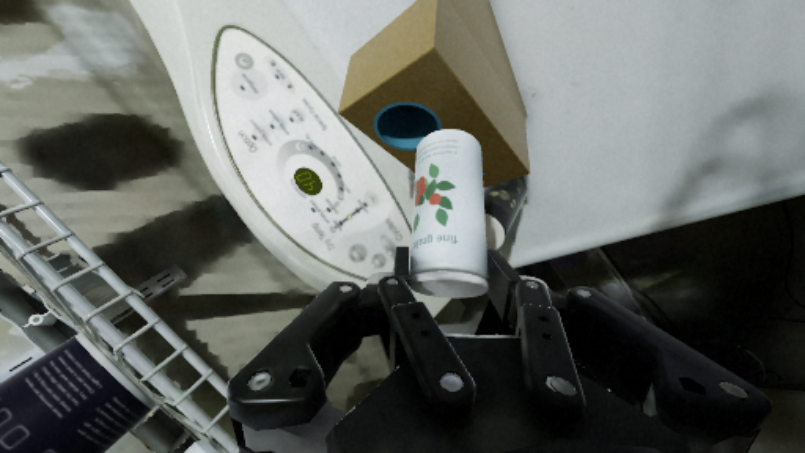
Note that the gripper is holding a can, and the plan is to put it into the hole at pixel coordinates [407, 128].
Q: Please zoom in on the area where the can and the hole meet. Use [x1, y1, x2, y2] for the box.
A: [250, 50, 600, 400]
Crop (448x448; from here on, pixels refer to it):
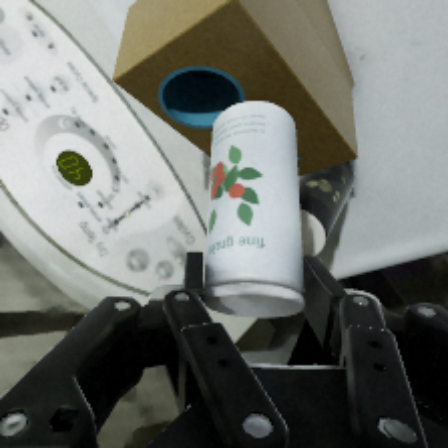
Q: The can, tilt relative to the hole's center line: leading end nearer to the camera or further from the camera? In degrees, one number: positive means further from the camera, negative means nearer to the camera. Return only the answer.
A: 0
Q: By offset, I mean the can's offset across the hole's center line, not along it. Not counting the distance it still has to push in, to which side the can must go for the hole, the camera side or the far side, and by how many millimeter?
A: To the far side, 8 mm.
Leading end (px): (253, 128)
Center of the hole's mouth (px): (201, 100)
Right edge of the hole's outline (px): (240, 102)
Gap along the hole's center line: 23 mm
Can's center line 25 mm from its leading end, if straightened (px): (252, 169)
